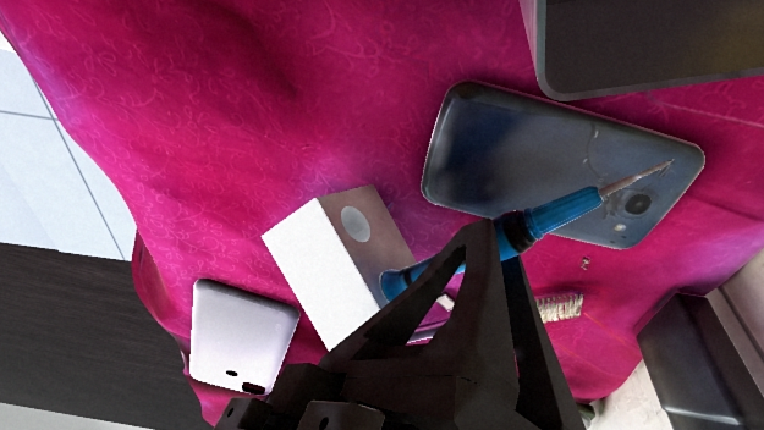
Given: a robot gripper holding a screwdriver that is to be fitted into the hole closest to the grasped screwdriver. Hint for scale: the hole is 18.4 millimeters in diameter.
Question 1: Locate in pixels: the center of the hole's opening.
[392, 288]
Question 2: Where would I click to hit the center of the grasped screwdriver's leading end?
[393, 288]
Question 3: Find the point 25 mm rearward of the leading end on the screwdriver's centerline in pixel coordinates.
[435, 268]
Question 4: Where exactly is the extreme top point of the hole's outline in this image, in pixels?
[384, 270]
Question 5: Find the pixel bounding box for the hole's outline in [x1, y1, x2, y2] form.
[378, 270, 405, 306]
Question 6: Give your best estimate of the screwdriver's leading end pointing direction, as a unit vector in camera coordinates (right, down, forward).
[-0.79, 0.37, 0.49]
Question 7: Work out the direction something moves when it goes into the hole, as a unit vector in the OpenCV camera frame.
[-0.79, 0.40, 0.47]
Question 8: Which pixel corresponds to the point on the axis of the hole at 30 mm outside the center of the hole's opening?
[443, 263]
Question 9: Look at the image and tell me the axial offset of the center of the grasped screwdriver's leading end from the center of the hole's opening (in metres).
0.0014 m
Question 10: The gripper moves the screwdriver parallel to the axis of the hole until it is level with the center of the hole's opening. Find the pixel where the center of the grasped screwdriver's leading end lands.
[390, 289]
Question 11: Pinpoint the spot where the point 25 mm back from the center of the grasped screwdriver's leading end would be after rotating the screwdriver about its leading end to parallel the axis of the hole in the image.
[435, 267]
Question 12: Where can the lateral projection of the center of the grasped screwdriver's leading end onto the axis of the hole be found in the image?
[394, 287]
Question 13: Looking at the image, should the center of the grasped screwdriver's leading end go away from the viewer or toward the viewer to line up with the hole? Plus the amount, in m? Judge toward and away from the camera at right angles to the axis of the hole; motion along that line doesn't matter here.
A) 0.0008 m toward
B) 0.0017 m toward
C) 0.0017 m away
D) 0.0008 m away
C
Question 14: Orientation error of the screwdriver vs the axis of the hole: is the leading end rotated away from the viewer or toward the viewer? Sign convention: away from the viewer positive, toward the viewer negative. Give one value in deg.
1
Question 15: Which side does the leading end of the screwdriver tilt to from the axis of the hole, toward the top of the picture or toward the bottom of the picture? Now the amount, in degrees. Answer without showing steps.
up, 1 deg
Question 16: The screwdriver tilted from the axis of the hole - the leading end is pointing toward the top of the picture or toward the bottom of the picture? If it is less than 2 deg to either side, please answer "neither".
neither
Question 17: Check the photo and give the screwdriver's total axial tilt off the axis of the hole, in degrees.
2 deg
